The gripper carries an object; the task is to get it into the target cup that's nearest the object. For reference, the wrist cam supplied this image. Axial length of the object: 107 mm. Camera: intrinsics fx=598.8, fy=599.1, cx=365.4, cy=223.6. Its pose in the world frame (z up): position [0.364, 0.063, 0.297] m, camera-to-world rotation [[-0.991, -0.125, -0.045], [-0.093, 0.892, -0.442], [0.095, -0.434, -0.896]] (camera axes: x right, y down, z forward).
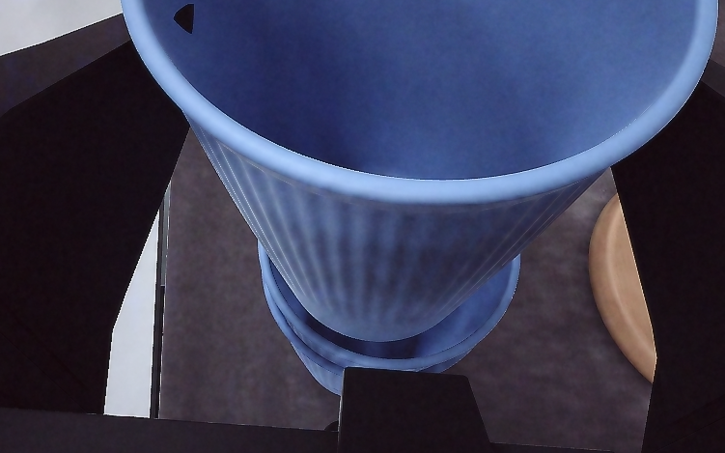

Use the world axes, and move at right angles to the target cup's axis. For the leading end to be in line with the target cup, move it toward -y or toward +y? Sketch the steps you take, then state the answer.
Move to the right ≈ 2.7 mm, along [-0.98, 0.19, 0.00]
Move further from the camera ≈ 8.6 mm, along [-0.19, -0.98, 0.00]
y: 2.7 × 0.19 + 8.6 × -0.98 = -7.9 mm
Answer: -y

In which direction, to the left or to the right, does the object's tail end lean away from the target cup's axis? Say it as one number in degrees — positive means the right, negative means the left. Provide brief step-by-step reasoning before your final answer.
Leading end at (378, 251)
50 mm back along its center line: (390, 161)
If it were straight, that would be at (403, 163)
The difference has a component of 13.1 px to the left
At about 4.45 px/mm, that's 13.1 / 4.45 = 2.9 mm
Its tail end leans asin(2.9 / 50) = 3° that way, so its leading end points to the right
Answer: -3

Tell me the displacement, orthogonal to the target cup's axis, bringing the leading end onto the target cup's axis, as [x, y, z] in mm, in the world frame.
[-4.3, -7.9, 0.0]

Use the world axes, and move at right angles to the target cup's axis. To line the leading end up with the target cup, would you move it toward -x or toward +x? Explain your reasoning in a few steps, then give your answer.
Move to the right ≈ 2.7 mm, along [-0.98, 0.19, 0.00]
Move further from the camera ≈ 8.6 mm, along [-0.19, -0.98, 0.00]
x: 2.7 × -0.98 + 8.6 × -0.19 = -4.3 mm
Answer: -x

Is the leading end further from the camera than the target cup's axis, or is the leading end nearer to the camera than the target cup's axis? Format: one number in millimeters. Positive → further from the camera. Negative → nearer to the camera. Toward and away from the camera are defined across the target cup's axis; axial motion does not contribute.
-8.6

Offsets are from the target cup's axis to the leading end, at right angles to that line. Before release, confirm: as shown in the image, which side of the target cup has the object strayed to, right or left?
Left

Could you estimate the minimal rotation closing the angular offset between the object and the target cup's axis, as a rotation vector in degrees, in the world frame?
[0, -3, 0]

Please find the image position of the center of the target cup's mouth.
(392, 235)

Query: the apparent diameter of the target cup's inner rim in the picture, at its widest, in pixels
248

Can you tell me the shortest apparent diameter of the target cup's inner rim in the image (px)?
223

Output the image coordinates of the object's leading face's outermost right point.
(468, 277)

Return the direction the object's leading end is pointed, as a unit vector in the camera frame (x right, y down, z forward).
[-0.04, 0.45, 0.89]

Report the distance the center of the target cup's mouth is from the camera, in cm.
18.7 cm

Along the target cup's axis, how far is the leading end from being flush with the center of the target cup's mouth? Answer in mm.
4.4 mm

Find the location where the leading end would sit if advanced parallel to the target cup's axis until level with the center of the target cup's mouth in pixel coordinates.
(376, 257)
